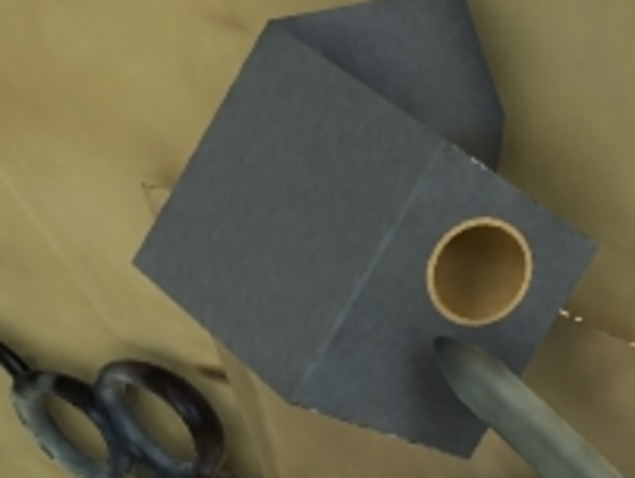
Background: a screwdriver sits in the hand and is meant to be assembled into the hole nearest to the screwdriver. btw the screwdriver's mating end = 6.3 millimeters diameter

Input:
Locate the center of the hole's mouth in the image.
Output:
(481, 273)
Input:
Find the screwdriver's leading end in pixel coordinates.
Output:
(438, 340)
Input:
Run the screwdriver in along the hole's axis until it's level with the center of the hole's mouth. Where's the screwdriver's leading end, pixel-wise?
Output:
(415, 321)
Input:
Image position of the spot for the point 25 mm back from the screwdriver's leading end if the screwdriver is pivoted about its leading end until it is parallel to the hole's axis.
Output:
(575, 448)
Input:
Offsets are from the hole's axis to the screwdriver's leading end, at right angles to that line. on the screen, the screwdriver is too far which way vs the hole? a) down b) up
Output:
a
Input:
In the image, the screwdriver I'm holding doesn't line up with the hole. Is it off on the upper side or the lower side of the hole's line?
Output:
lower
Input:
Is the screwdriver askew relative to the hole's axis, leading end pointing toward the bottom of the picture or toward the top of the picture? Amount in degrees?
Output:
up, 5°
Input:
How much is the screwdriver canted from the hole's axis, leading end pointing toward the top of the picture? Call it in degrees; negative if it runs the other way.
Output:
5
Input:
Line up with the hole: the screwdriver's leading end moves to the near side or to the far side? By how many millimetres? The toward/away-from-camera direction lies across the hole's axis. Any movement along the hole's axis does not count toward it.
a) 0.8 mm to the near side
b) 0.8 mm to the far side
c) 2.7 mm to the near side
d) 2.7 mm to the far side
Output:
d
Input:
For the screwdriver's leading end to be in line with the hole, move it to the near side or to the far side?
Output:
far side
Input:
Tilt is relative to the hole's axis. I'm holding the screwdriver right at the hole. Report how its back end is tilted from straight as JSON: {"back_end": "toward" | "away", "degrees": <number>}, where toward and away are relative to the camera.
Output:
{"back_end": "away", "degrees": 8}
